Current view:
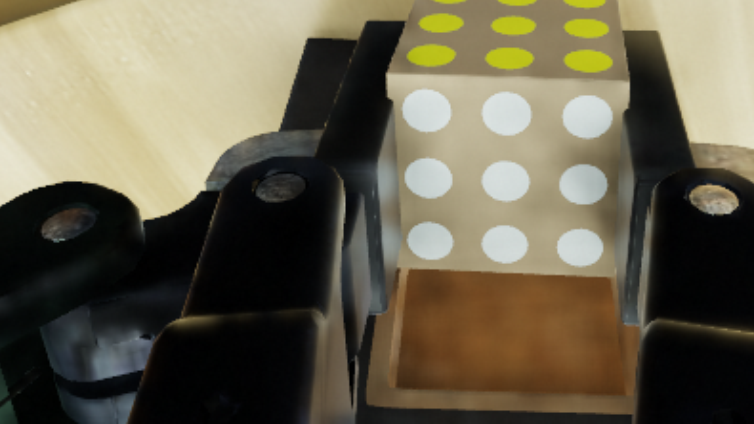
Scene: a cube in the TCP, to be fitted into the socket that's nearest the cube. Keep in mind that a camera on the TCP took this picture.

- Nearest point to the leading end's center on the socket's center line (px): (523, 253)
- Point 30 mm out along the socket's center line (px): (538, 124)
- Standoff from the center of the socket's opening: 6 mm
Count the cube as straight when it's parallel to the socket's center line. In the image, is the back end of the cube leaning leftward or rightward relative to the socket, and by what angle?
Leftward, 4°
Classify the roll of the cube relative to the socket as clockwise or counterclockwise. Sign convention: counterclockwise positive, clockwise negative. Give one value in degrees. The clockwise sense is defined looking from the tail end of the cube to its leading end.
-4
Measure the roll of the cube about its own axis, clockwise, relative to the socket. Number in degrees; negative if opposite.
4
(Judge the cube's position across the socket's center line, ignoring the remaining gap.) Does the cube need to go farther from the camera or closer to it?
Closer to the camera, by 8 mm.
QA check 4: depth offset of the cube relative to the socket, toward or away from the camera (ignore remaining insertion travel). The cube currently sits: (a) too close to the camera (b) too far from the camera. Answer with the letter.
b
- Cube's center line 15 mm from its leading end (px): (511, 119)
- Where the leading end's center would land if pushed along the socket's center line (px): (507, 237)
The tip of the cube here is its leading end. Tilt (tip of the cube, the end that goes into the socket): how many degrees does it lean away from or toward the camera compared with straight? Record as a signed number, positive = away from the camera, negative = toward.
-10°
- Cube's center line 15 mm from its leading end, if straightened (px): (518, 131)
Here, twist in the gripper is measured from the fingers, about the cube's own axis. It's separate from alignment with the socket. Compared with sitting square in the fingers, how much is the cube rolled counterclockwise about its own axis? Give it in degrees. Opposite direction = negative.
-1
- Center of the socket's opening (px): (519, 282)
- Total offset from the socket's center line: 9 mm
